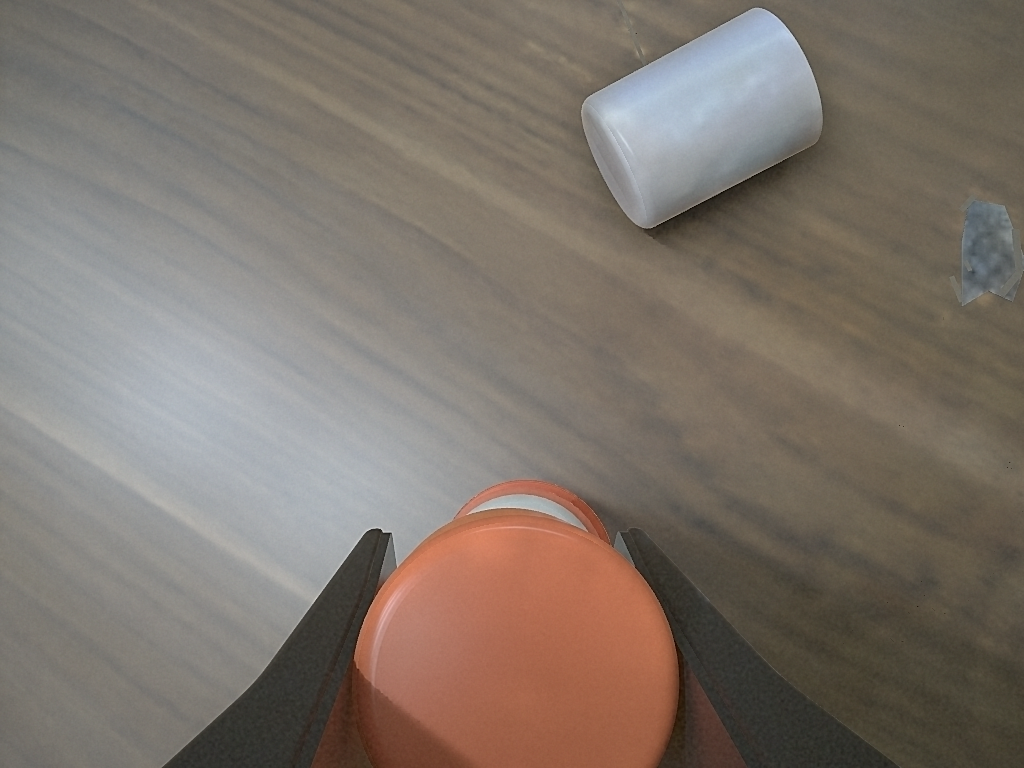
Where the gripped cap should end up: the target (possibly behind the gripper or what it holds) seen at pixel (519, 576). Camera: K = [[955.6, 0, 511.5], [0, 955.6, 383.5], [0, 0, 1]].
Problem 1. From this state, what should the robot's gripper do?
Swing the gripped cap's rear end 6 degrees left, pivoting on its leading end. Shift the gripped cap 3.9 mm toward the top of the picture. Then push it straight on.

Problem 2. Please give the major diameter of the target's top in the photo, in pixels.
168 px

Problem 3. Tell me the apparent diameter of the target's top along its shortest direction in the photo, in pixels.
162 px

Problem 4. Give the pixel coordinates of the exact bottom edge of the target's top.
(519, 661)

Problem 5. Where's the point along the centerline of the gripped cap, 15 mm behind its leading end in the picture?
(513, 663)

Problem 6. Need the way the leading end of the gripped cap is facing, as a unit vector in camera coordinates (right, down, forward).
[-0.03, 0.11, 0.99]

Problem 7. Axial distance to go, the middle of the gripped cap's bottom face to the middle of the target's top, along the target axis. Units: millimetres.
Hard to tell from nearly end-on: probably 27 to 42 mm. A side view would settle it.

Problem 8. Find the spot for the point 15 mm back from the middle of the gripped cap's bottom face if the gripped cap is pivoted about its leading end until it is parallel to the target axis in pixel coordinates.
(496, 660)

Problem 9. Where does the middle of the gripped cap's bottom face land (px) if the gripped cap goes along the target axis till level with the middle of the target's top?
(524, 605)

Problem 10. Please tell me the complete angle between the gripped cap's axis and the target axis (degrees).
6 degrees
